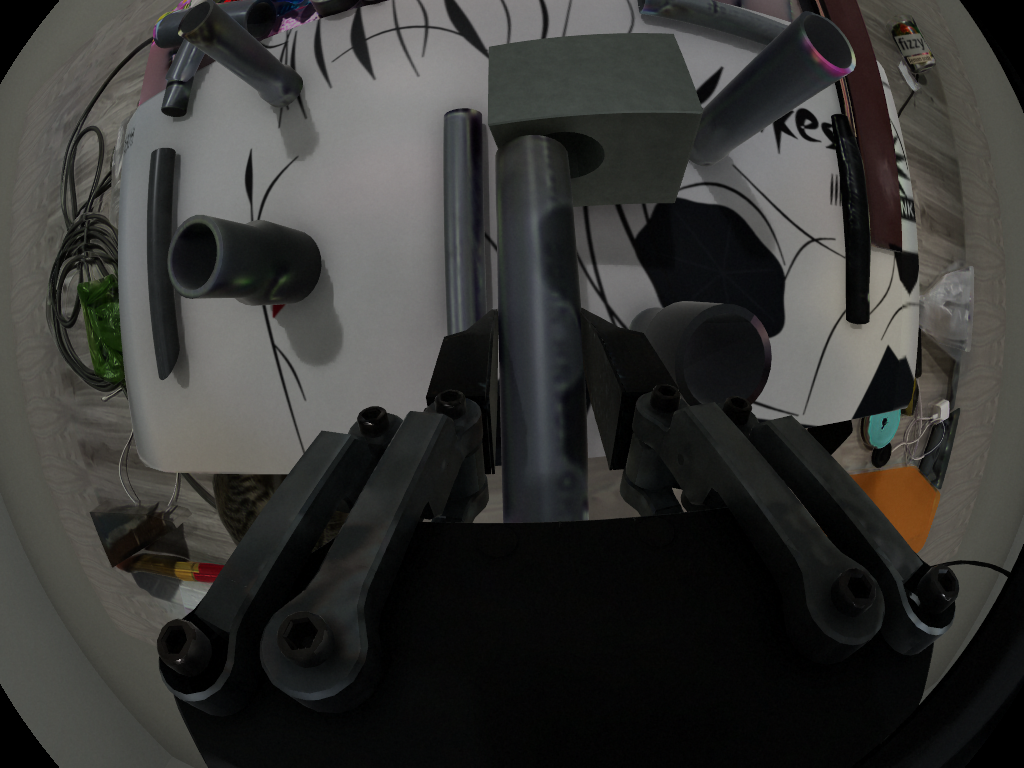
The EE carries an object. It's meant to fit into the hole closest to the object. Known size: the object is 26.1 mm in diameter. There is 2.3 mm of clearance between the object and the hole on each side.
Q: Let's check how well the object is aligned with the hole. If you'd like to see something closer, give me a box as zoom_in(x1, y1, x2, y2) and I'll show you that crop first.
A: zoom_in(240, 10, 660, 430)
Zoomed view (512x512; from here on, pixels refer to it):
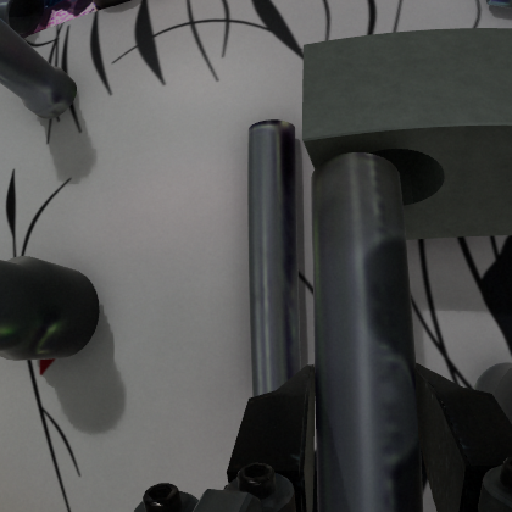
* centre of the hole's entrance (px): (394, 179)
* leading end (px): (355, 179)
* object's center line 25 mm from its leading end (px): (359, 249)
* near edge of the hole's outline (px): (393, 148)
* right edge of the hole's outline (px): (444, 178)
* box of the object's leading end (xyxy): [311, 151, 399, 204]
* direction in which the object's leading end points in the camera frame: [-0.03, -0.99, 0.11]
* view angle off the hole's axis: 54°
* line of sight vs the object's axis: 52°
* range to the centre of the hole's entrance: 16.0 cm
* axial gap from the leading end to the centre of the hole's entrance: 2.6 mm
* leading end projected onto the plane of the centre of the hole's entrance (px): (355, 172)

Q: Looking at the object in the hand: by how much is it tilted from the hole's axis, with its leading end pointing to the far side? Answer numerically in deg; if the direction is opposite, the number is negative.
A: 1

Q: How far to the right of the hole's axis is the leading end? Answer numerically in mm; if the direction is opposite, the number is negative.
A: -11.6

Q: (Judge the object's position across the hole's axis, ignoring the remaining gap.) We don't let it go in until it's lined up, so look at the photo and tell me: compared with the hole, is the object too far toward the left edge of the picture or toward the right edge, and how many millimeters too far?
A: Toward the left edge, 11.6 mm

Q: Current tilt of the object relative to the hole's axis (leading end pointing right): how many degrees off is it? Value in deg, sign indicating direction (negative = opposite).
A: 0

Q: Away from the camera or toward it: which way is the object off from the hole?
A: toward

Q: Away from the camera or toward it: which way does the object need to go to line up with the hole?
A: away
